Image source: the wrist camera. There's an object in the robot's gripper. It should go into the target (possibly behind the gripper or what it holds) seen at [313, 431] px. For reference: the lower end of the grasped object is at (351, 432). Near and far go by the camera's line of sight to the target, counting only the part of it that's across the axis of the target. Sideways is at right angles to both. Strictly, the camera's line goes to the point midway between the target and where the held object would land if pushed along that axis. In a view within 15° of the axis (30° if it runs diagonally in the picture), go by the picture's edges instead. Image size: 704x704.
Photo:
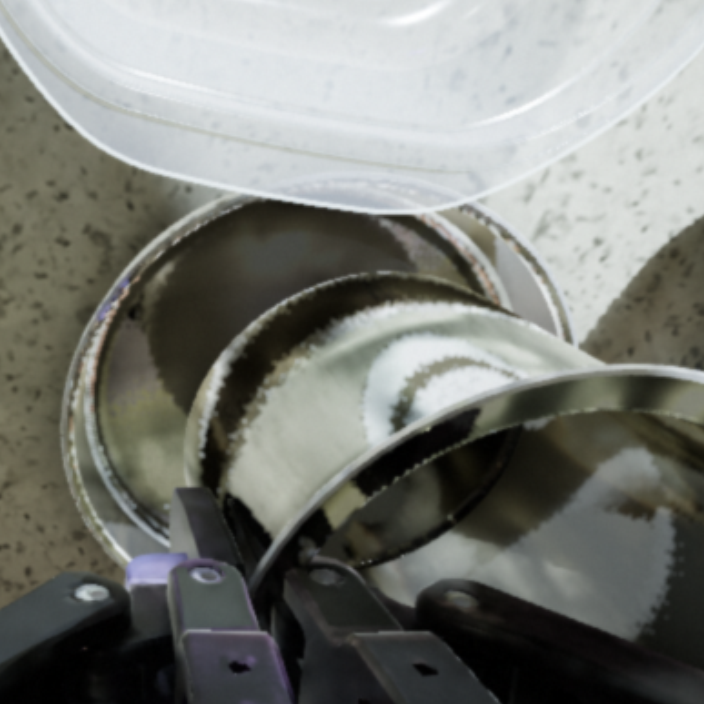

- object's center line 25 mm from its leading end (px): (394, 485)
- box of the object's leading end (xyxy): [184, 271, 521, 566]
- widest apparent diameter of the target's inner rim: 506 px
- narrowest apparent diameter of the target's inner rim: 420 px
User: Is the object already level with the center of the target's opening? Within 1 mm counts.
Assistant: no
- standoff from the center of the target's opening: 8 mm
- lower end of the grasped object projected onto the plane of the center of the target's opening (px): (341, 417)
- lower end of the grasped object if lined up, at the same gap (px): (322, 446)
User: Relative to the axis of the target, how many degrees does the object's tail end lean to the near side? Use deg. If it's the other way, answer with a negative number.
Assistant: -2.3
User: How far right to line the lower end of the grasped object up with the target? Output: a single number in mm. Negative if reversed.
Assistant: -8
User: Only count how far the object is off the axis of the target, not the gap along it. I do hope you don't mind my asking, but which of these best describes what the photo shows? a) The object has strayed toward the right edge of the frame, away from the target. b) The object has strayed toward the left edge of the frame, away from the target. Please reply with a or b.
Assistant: a
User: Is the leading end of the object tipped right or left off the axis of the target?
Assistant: left
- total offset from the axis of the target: 8 mm
